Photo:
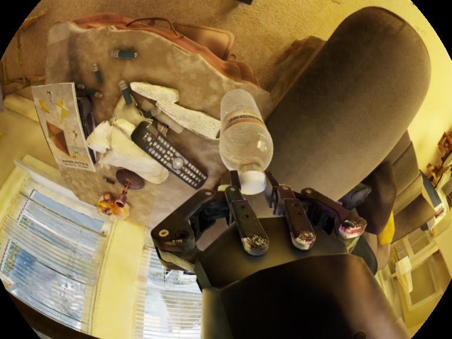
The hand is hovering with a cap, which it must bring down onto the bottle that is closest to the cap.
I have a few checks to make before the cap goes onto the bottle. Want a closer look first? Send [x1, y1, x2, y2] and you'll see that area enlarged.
[210, 140, 310, 240]
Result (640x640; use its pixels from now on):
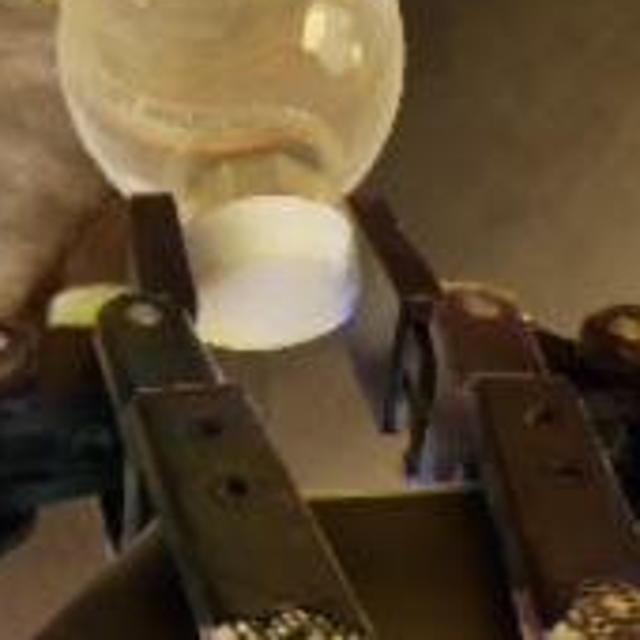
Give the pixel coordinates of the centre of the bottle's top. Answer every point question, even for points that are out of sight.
(263, 237)
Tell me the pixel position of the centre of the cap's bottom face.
(261, 248)
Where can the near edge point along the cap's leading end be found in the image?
(252, 195)
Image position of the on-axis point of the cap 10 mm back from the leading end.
(268, 305)
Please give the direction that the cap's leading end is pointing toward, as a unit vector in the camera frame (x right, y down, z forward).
[-0.02, -0.82, 0.57]
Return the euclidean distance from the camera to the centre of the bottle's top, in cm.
17.4 cm
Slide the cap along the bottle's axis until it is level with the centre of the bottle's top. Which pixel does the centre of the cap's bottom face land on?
(259, 230)
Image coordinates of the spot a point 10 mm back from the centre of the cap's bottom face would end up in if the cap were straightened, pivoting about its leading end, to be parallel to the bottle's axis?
(269, 298)
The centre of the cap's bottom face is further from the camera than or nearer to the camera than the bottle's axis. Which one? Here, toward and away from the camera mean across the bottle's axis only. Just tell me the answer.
Nearer
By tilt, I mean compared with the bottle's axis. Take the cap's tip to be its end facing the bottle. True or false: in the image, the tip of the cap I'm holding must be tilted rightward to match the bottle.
False
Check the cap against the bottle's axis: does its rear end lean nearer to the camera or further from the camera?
Further
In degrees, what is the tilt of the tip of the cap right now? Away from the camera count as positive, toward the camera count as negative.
-10°
